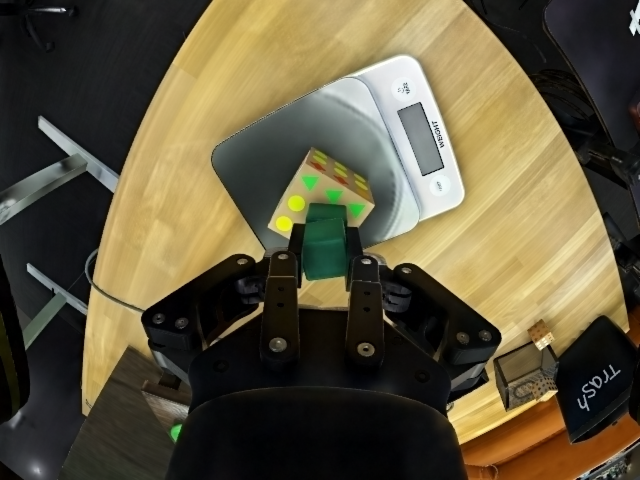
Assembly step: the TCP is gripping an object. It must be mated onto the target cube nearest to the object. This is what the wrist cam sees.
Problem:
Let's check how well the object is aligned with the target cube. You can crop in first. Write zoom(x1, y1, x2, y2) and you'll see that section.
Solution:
zoom(270, 180, 370, 280)
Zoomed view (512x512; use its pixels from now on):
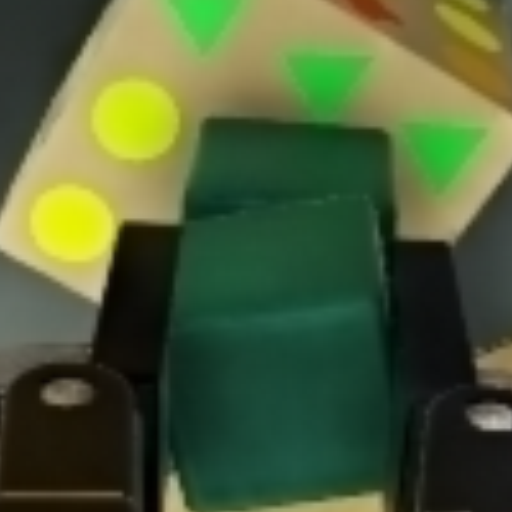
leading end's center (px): [281, 297]
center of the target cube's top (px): [282, 295]
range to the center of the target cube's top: 18.2 cm
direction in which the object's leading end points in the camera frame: [0.02, -0.50, 0.87]
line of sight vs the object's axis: 29.6 degrees
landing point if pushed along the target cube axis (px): [282, 295]
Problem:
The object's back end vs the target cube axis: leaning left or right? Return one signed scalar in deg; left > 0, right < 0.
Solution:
-2.0
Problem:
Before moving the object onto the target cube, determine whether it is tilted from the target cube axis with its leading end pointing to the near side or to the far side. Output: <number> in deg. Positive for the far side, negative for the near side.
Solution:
-0.3
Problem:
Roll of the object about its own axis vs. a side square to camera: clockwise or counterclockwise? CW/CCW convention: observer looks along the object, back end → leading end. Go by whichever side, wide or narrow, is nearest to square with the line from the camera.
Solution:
counterclockwise
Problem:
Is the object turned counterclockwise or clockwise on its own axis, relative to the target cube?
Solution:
counterclockwise
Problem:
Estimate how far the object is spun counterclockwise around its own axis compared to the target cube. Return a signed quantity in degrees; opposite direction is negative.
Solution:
13.9
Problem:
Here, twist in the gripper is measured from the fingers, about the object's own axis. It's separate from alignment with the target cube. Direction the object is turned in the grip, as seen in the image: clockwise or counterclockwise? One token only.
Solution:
counterclockwise
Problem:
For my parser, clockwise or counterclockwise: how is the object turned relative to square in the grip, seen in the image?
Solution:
counterclockwise
